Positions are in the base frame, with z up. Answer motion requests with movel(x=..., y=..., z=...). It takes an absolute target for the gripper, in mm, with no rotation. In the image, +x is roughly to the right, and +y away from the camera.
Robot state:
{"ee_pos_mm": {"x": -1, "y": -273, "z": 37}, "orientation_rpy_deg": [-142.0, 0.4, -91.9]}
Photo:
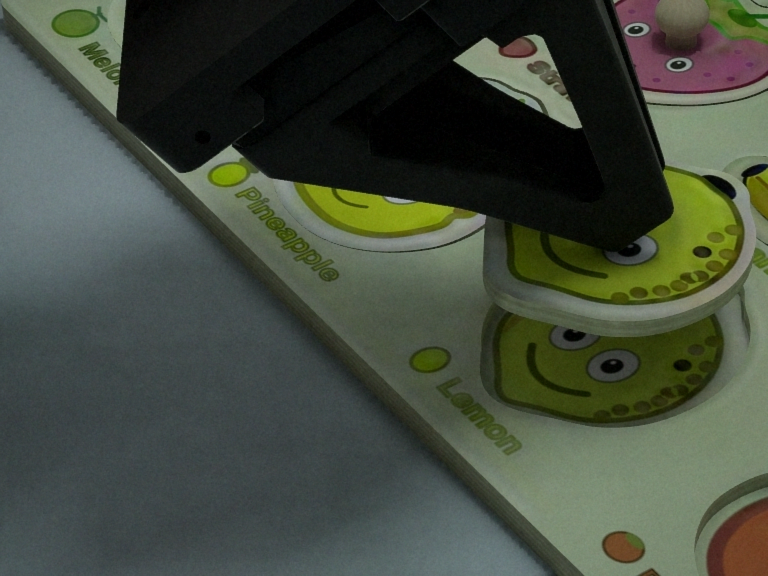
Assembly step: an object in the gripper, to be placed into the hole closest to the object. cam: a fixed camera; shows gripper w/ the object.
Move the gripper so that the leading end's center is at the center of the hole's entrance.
movel(x=-1, y=-273, z=15)
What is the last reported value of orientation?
[-142.0, 0.4, -91.9]
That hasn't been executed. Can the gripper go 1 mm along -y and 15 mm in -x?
movel(x=-16, y=-274, z=37)
